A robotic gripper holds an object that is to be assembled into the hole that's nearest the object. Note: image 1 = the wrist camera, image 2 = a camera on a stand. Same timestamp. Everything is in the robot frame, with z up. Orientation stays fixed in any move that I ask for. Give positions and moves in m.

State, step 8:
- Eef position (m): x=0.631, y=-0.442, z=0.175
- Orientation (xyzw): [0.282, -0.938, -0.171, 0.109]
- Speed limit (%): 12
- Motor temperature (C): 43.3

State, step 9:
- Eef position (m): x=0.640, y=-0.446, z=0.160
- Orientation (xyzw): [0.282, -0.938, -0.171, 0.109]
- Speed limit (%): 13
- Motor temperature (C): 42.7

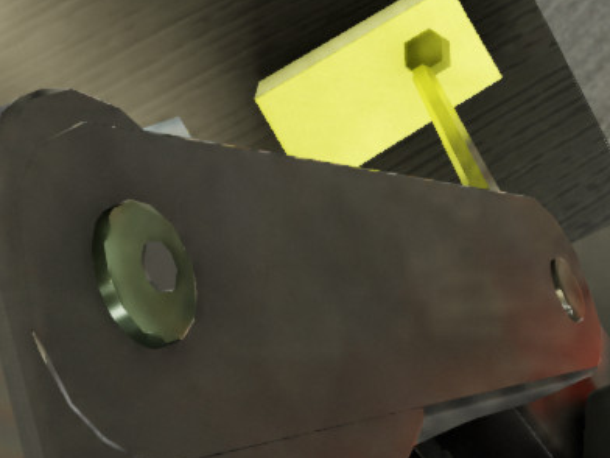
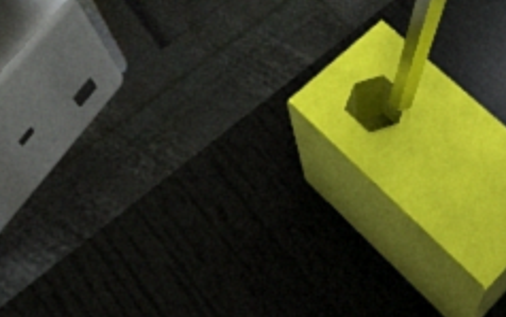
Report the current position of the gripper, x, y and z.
x=0.640, y=-0.446, z=0.160
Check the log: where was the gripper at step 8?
x=0.631, y=-0.442, z=0.175
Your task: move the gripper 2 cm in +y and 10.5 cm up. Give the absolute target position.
x=0.640, y=-0.426, z=0.265
